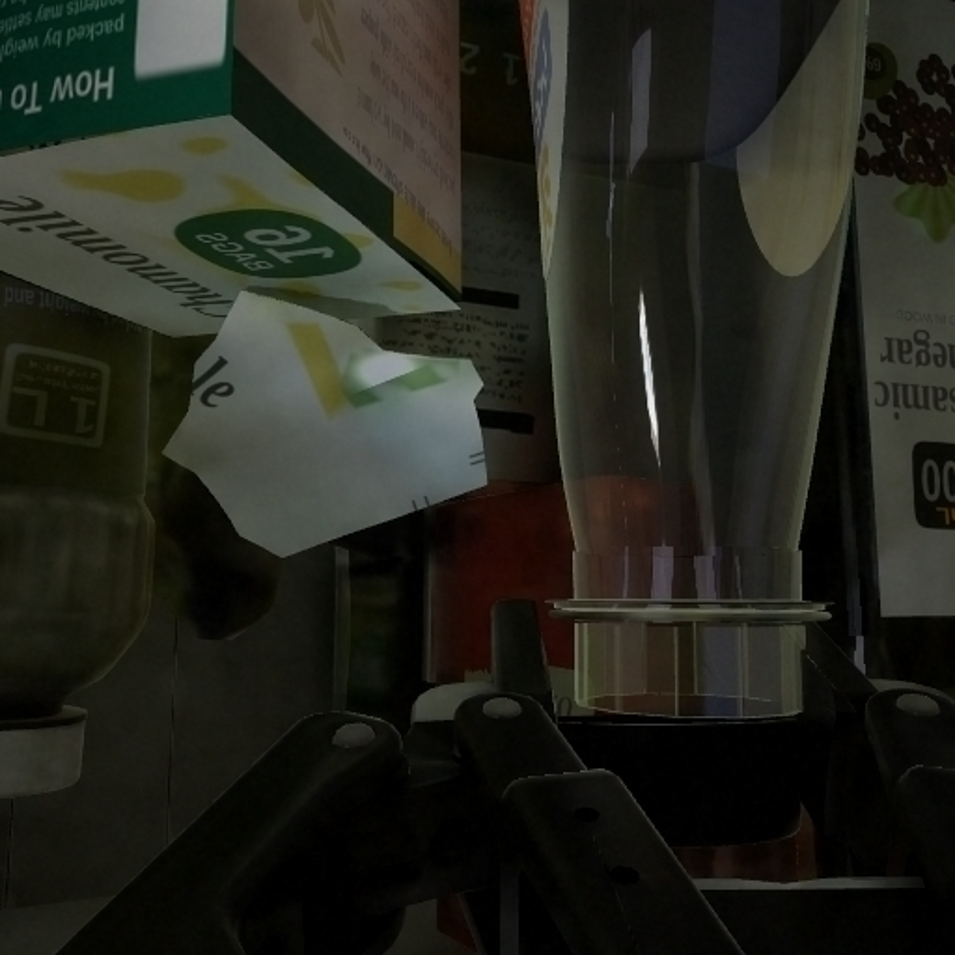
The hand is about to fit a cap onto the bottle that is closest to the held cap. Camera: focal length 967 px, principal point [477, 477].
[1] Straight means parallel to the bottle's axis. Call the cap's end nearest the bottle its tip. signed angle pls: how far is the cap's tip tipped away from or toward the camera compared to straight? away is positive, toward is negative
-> +4.3°
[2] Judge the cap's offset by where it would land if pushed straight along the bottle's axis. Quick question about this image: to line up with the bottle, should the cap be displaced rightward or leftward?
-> It should be displaced rightward.
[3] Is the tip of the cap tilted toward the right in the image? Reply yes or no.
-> no
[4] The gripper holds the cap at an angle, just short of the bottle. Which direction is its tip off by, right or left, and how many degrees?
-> Left, 1.9 degrees
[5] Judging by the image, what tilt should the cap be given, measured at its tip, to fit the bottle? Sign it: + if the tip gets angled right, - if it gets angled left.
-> 1.9°
